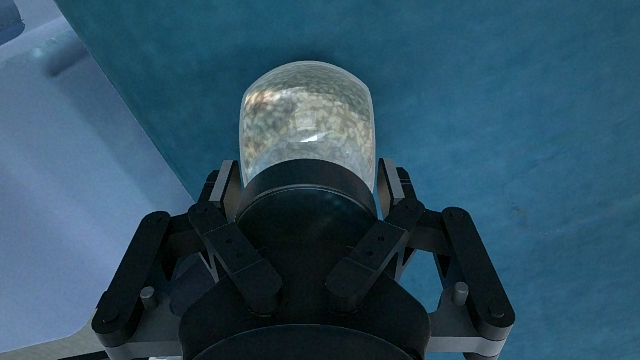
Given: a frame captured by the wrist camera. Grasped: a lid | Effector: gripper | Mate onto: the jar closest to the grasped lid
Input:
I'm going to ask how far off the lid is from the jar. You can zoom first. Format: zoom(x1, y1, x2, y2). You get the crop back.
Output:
zoom(210, 80, 440, 310)
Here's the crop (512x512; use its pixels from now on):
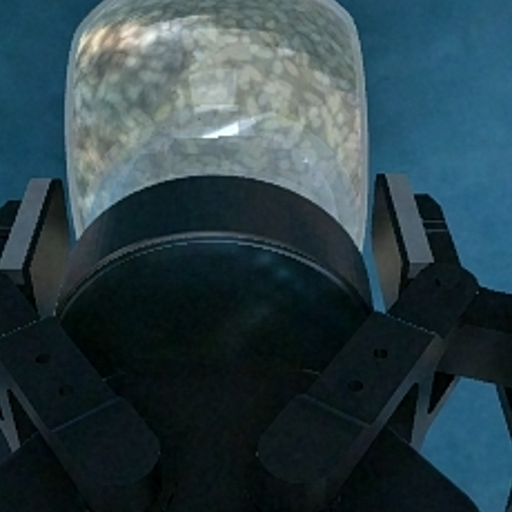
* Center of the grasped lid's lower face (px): (217, 301)
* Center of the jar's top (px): (221, 285)
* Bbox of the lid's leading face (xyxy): [63, 172, 368, 405]
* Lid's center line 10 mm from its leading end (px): (216, 333)
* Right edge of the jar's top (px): (361, 285)
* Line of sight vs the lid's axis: 41°
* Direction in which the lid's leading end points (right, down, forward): [-0.01, -0.59, 0.81]
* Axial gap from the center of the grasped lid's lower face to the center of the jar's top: 2.4 mm
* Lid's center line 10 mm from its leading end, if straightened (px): (216, 333)

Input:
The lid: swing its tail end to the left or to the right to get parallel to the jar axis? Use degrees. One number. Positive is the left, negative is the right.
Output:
-1

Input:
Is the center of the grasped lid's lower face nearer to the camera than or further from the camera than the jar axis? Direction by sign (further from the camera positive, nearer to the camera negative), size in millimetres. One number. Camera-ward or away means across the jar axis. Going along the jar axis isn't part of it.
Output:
2.5

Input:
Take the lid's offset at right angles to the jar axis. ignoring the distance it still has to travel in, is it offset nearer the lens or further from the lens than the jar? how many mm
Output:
further from the lens, 2.5 mm

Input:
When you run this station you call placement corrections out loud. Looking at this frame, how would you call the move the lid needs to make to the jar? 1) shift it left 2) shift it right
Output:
2

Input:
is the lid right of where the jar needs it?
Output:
no

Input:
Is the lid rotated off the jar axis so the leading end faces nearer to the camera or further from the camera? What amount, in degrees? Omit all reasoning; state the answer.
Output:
0°
